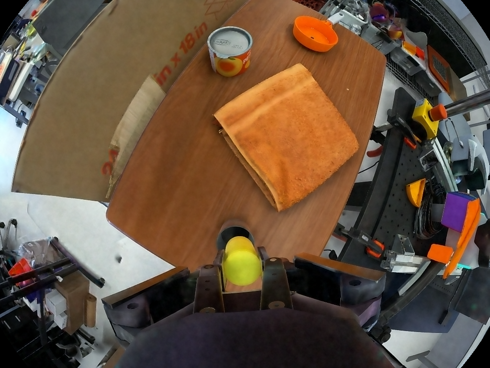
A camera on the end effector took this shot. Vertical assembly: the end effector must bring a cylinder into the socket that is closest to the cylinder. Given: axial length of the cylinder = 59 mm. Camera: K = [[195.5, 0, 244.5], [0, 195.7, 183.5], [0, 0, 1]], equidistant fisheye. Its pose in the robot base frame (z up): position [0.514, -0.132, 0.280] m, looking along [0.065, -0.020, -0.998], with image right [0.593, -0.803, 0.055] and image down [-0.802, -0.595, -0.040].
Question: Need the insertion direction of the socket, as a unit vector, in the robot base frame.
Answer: [0.00, 0.00, -1.00]

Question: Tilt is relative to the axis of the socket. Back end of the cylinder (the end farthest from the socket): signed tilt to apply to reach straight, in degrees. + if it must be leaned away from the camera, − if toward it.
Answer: 2°

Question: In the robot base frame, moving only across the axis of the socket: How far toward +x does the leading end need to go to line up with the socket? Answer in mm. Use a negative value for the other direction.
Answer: -1.2

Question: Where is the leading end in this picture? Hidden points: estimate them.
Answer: [239, 249]

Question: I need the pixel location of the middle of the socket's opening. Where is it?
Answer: [235, 244]

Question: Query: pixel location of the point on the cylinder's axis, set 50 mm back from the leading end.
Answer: [241, 265]

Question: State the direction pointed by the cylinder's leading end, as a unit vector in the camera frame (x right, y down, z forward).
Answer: [-0.07, 0.07, 1.00]

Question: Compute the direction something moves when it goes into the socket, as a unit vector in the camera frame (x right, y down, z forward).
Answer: [-0.05, 0.04, 1.00]

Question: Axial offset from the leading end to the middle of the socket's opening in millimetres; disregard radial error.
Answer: Unclear from this far: about 2 to 25 mm. A closer look would help.

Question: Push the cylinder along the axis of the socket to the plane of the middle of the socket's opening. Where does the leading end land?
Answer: [239, 245]
